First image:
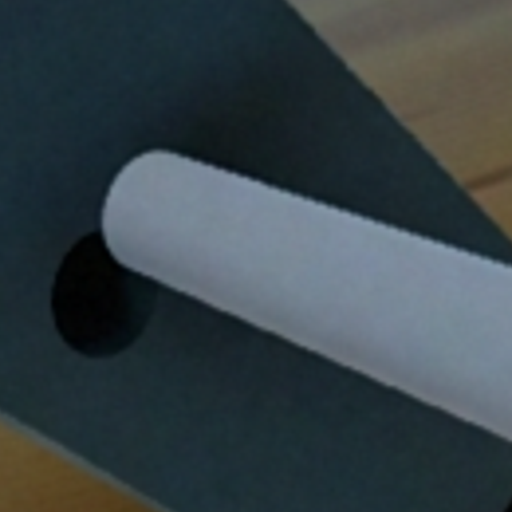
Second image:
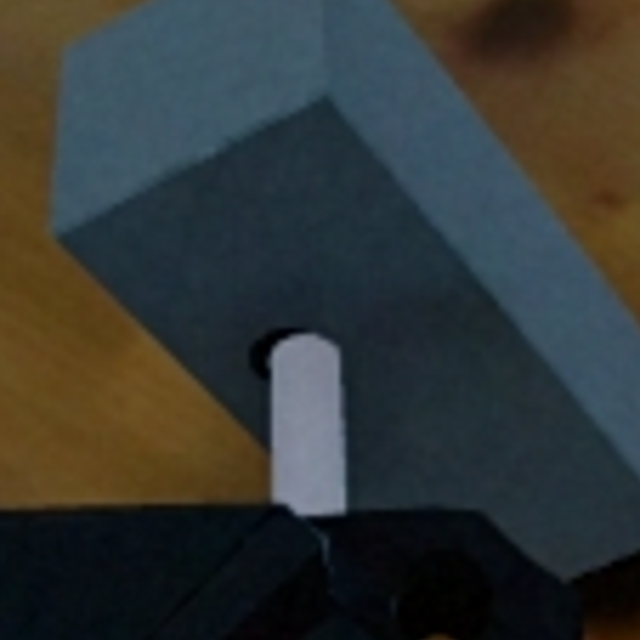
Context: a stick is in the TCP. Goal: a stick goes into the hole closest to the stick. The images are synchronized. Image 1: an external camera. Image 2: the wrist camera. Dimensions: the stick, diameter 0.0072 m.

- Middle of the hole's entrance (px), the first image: (106, 293)
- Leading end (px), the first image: (145, 209)
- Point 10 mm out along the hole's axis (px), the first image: (193, 322)
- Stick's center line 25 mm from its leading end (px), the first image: (448, 328)
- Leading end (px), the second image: (305, 354)
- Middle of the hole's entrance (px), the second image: (289, 357)
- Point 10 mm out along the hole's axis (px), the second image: (291, 425)
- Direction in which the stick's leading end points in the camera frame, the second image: [-0.01, -0.82, 0.57]
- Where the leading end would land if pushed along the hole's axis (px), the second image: (303, 316)
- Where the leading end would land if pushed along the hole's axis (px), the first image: (95, 198)
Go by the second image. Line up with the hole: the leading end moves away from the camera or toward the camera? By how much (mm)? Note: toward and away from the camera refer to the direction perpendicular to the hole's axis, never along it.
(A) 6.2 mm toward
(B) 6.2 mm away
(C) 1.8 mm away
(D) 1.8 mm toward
B
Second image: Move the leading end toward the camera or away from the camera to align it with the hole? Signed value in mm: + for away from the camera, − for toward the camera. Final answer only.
6.2
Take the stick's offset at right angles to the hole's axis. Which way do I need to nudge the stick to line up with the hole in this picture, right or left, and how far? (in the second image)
Left, 1.7 mm
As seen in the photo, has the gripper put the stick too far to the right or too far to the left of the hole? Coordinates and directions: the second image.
It has put it too far to the right.
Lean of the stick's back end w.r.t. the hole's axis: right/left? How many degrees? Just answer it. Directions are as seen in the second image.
0°
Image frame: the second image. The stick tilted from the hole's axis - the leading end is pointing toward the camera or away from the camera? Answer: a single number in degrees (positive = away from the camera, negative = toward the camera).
-7
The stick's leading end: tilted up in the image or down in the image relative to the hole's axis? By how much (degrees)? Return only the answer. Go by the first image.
Up, 5°
